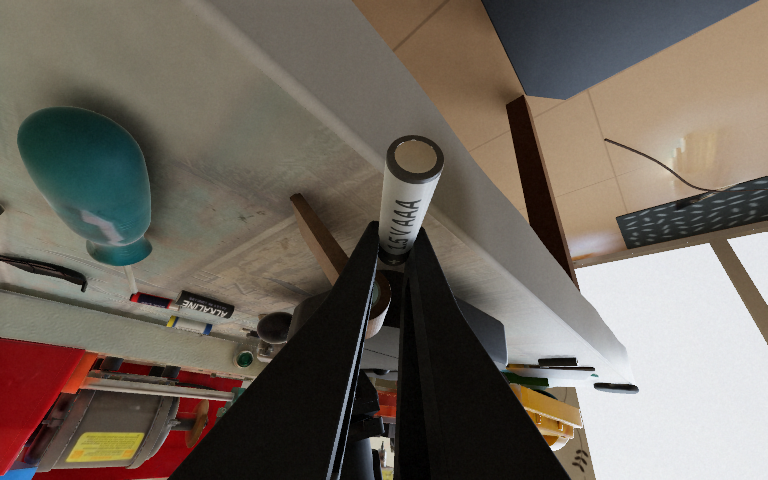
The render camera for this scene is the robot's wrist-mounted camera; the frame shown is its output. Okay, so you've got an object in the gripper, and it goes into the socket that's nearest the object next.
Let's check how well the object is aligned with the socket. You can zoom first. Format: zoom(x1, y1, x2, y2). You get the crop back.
zoom(270, 180, 450, 360)
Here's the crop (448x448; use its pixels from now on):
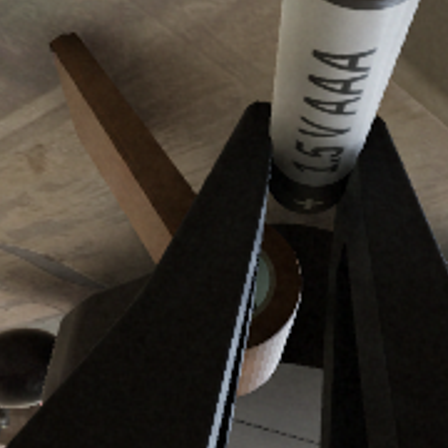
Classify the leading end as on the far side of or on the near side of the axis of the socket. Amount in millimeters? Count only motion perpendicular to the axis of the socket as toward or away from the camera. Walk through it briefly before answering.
Leading end at (305, 181), socket at (229, 279)
Gap along the axis ≈ 20.1 mm
Pushed straight in, it lands at (289, 243)
Its miss has a component of 45.2 px to the far side
Scale that way ≈ 6.34 px/mm
Offset = 45.2 / 6.34 = 7.1 mm
Answer: Far side, 7.1 mm
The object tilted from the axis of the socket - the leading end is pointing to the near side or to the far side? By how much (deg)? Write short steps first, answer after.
Leading end at (305, 181)
30 mm back along its center line: (336, 51)
If it were straight, that would be at (345, 25)
The difference has a component of 25.5 px to the near side
At about 8.67 px/mm, that's 25.5 / 8.67 = 2.9 mm
Its tail end leans asin(2.9 / 30) = 6° that way, so its leading end points to the far side
Answer: Far side, 6°
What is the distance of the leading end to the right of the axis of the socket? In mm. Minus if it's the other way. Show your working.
Leading end at (305, 181), socket at (229, 279)
Gap along the axis ≈ 20.1 mm
Pushed straight in, it lands at (289, 243)
Its miss has a component of 52.8 px right
Scale that way ≈ 6.74 px/mm
Offset = 52.8 / 6.74 = 7.8 mm
Answer: 7.8
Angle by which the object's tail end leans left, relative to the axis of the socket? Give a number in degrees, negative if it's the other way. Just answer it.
1
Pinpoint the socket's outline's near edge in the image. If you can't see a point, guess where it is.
(222, 317)
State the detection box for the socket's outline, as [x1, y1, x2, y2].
[189, 242, 269, 318]
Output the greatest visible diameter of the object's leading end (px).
79 px
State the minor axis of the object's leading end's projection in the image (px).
72 px
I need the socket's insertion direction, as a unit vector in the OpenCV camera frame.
[-0.09, 0.51, 0.86]
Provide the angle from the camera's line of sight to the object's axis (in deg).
23°
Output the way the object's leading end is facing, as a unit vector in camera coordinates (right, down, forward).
[-0.06, 0.42, 0.90]
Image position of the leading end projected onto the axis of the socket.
(234, 221)
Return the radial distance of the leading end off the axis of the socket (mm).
10.6 mm
